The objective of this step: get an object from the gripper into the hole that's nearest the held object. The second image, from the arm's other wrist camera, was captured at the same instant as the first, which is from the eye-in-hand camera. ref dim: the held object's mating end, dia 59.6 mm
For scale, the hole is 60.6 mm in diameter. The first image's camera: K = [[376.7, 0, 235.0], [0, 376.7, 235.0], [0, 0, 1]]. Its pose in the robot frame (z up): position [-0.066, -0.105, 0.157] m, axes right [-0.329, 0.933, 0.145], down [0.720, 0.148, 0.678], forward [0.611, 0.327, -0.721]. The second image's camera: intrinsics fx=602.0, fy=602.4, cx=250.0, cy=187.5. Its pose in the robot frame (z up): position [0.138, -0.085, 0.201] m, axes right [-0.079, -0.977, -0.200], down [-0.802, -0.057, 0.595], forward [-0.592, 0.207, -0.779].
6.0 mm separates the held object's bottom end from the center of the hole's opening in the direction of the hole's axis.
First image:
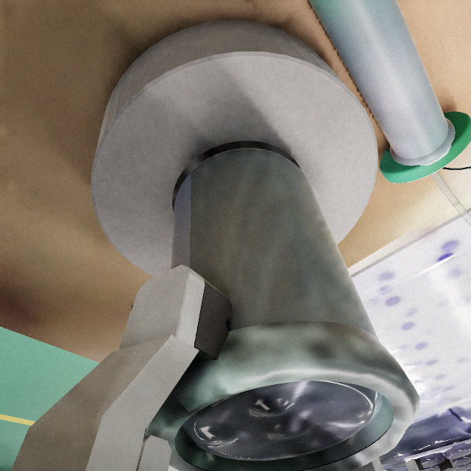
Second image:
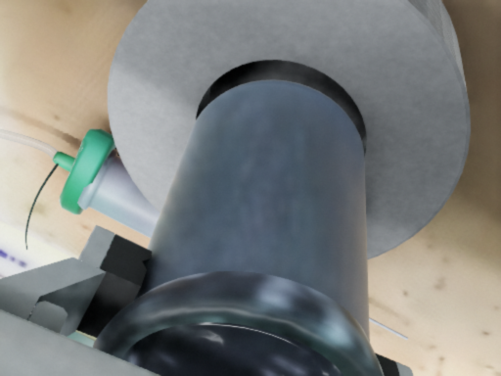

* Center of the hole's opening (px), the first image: (240, 201)
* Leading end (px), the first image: (243, 207)
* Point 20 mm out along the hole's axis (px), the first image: (247, 231)
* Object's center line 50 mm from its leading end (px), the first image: (259, 294)
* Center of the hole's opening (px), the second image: (278, 140)
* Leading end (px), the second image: (276, 153)
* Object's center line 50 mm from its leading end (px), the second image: (258, 255)
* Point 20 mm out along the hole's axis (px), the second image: (268, 172)
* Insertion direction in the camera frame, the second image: [0.20, -0.59, 0.78]
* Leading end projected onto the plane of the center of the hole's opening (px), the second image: (278, 143)
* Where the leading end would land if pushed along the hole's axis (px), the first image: (241, 198)

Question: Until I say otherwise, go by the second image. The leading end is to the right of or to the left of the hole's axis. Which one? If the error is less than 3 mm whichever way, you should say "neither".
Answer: neither

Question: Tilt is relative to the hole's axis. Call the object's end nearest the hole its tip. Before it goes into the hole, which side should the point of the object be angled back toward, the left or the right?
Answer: It should be angled back toward the right.

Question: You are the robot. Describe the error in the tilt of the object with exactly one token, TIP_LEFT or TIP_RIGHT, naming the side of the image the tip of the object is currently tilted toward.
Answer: TIP_LEFT

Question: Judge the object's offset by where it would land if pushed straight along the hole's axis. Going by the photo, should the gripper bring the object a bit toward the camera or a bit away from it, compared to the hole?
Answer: A bit toward the camera, 1.5 mm.

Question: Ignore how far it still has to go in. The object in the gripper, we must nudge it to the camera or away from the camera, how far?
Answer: To the camera, 1.5 mm.

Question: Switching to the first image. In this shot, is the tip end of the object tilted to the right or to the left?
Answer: It's tilted to the right.

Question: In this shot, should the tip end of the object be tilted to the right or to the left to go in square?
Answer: It should be tilted to the left.
